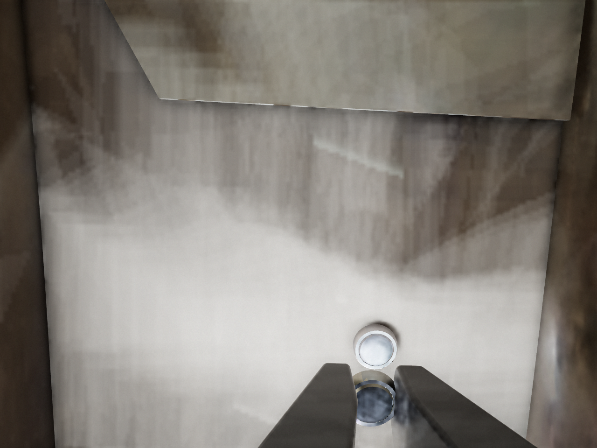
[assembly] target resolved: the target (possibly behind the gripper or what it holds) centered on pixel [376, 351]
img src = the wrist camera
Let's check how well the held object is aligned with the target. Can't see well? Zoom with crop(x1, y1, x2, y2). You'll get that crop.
crop(260, 268, 440, 448)
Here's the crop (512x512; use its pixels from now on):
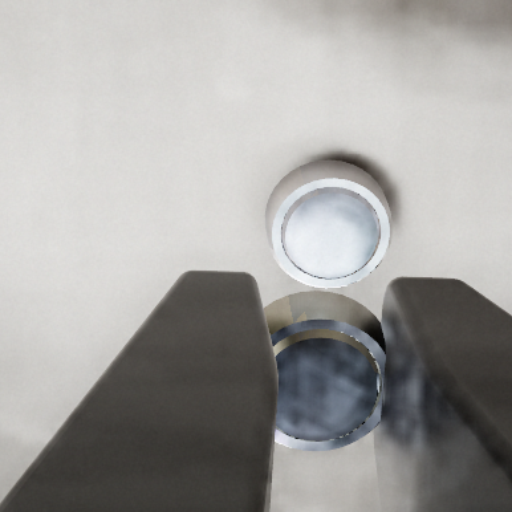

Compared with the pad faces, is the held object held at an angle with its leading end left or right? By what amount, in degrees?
0°

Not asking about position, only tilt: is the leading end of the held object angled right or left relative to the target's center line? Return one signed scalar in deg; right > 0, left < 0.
1

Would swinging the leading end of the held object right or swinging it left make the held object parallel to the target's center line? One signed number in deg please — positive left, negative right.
1

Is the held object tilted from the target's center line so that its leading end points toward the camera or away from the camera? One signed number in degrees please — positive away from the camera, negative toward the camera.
-2

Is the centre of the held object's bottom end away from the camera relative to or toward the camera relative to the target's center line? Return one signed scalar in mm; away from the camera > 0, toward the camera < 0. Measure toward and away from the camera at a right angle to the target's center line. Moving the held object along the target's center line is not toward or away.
-4.7
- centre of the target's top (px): (331, 237)
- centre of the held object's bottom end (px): (312, 357)
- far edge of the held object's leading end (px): (328, 424)
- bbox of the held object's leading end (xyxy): [234, 287, 390, 426]
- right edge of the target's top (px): (393, 223)
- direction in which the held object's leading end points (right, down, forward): [0.00, -0.28, 0.96]
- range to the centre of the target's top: 13.6 cm
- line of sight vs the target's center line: 25°
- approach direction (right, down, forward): [0.00, -0.24, 0.97]
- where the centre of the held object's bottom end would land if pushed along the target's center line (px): (277, 184)
